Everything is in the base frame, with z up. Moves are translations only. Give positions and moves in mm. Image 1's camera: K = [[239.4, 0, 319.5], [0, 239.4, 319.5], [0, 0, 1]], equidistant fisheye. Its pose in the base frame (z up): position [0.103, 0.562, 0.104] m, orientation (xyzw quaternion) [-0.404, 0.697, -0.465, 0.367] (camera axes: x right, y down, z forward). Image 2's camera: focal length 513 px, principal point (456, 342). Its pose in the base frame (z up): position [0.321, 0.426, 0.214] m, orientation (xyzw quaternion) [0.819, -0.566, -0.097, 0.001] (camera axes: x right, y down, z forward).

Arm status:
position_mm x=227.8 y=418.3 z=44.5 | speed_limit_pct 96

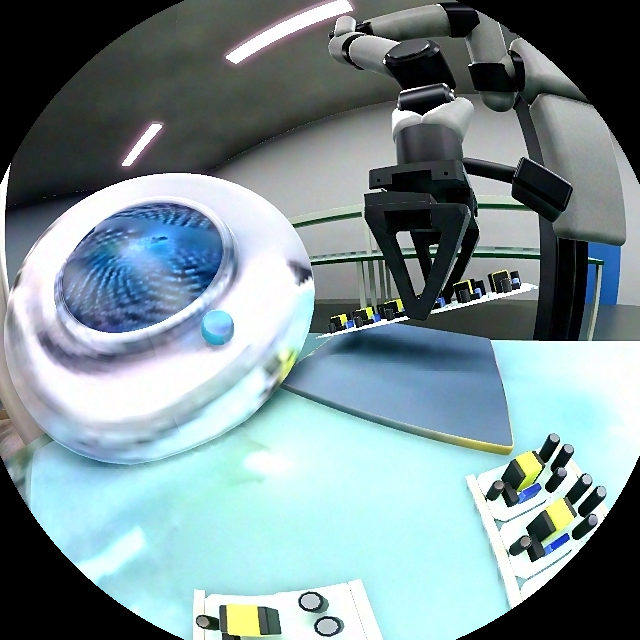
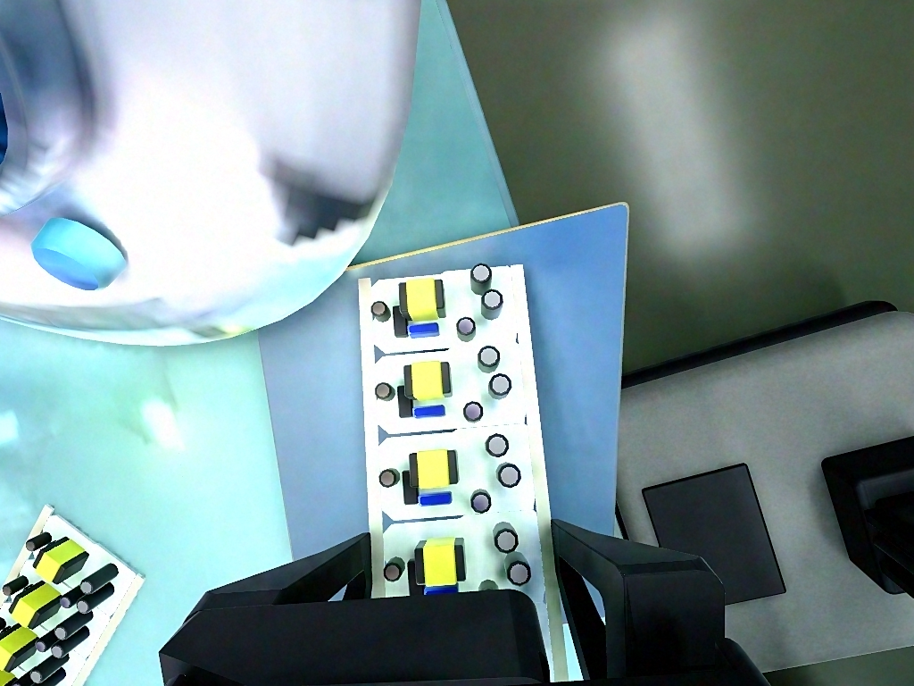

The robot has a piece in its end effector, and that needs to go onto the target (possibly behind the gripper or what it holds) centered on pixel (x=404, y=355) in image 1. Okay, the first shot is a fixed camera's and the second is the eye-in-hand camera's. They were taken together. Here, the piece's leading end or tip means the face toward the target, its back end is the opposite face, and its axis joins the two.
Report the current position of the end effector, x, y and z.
x=227.8 y=418.3 z=44.5
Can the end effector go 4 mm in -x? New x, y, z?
x=223.8 y=418.3 z=44.5
